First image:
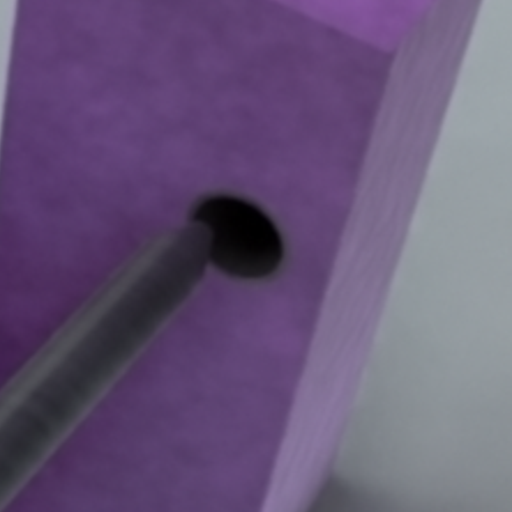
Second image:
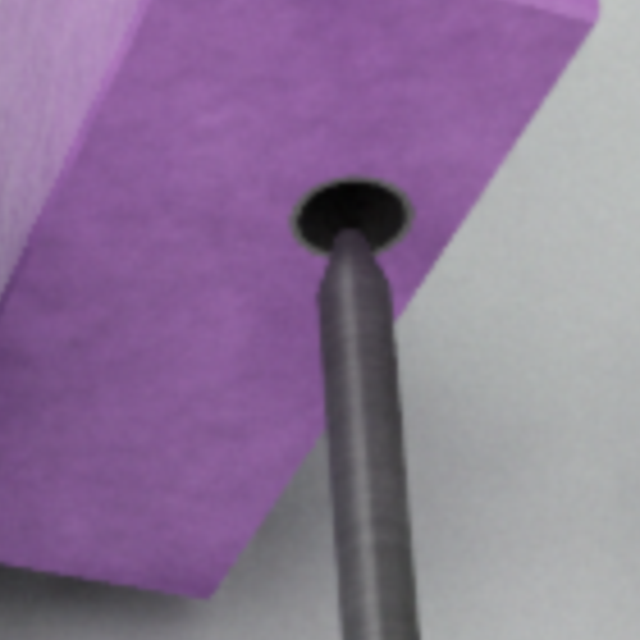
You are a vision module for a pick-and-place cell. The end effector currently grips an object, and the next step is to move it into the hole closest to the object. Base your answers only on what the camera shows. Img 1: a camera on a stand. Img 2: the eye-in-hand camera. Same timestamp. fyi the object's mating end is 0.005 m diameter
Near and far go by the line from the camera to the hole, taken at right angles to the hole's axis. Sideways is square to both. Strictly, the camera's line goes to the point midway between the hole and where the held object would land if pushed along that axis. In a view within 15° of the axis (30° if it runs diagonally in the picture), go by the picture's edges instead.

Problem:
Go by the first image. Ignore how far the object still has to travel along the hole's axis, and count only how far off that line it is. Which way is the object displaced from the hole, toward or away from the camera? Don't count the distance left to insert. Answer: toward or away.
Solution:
toward
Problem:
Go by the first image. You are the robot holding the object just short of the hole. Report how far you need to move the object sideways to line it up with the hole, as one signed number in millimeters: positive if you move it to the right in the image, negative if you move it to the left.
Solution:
+2.3 mm
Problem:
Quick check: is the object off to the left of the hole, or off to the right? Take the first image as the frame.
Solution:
It's off to the left.
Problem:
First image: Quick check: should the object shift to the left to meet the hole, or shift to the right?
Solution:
It should shift to the right.
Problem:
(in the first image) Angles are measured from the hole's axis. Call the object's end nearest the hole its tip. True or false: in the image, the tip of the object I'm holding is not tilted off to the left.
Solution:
True
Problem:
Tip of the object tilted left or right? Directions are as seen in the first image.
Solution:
Right
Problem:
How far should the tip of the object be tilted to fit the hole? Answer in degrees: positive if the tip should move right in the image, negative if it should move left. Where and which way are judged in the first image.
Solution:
-2°
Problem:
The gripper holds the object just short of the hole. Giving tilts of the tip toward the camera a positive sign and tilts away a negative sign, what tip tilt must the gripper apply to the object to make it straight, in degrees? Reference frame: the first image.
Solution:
+3°
